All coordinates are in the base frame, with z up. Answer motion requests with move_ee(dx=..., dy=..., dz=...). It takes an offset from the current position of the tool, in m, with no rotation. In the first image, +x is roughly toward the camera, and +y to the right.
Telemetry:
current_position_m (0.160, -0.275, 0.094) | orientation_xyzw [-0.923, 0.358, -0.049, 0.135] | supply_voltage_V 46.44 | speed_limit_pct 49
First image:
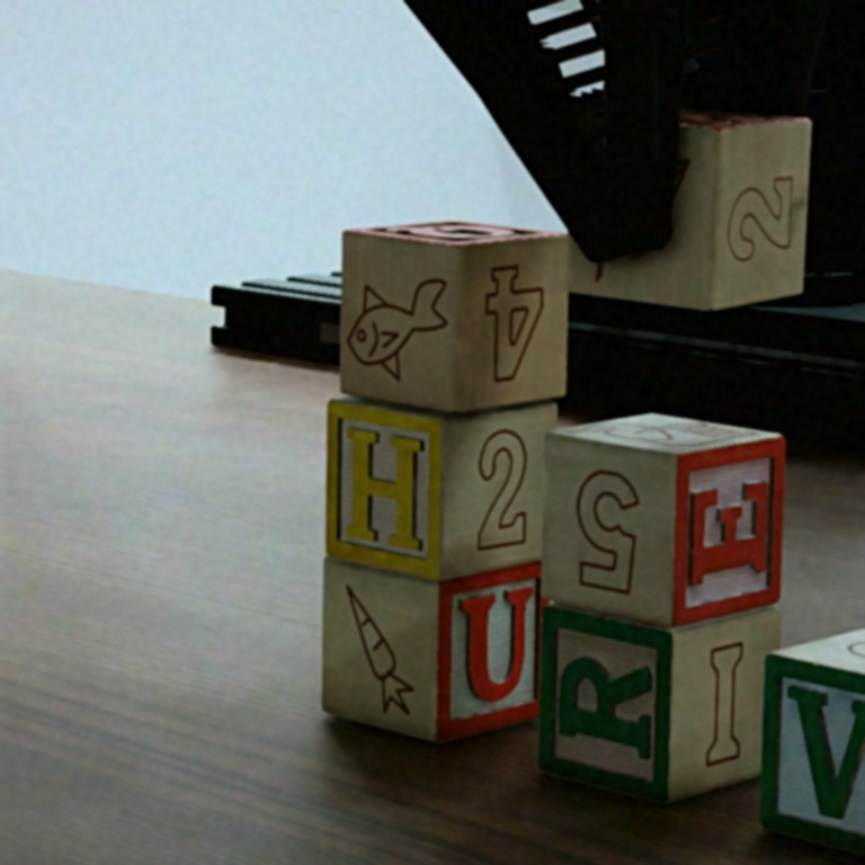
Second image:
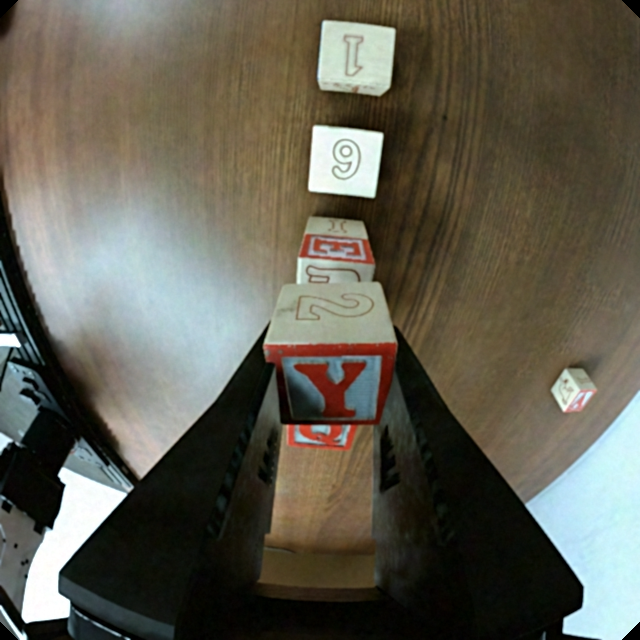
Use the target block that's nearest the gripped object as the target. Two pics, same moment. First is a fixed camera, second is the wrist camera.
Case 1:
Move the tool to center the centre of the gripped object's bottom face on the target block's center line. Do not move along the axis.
move_ee(dx=-0.002, dy=-0.002, dz=0.000)
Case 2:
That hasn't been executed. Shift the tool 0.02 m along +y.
move_ee(dx=0.000, dy=0.020, dz=0.000)
